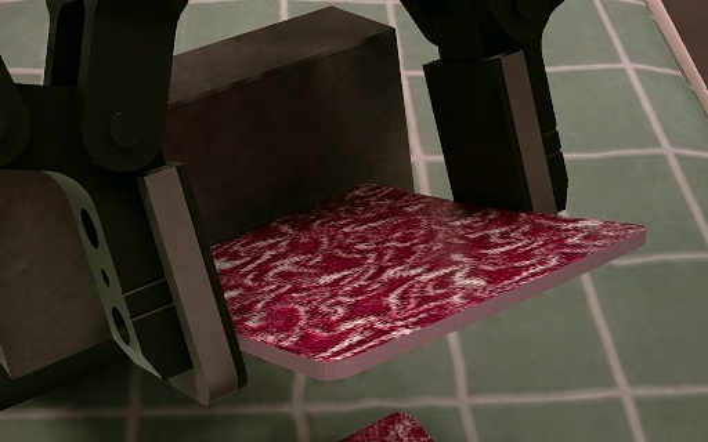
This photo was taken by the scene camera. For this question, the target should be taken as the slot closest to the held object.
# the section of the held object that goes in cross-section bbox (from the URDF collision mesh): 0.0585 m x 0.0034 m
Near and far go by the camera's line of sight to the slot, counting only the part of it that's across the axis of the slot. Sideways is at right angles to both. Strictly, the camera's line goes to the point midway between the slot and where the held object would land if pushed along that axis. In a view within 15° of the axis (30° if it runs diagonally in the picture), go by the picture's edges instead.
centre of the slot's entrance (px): (246, 242)
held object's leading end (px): (250, 235)
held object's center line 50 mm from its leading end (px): (371, 265)
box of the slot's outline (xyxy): [116, 186, 363, 302]
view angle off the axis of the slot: 35.1°
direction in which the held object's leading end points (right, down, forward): [-0.49, -0.09, 0.87]
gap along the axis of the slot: 4 mm
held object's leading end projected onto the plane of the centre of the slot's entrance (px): (242, 229)
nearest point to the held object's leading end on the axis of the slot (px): (254, 248)
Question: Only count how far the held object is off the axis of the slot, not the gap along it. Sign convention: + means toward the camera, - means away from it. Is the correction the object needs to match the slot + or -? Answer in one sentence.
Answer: The correction is -.
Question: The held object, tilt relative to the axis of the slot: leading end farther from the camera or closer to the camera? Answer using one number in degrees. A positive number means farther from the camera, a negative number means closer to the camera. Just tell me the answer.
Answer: +12.0
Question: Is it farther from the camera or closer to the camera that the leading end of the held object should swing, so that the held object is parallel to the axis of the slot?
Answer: closer
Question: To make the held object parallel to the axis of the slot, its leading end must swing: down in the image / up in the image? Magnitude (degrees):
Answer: up, 9.1°
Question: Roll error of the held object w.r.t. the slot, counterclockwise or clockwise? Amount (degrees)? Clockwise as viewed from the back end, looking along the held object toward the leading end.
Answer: counterclockwise, 0.2°
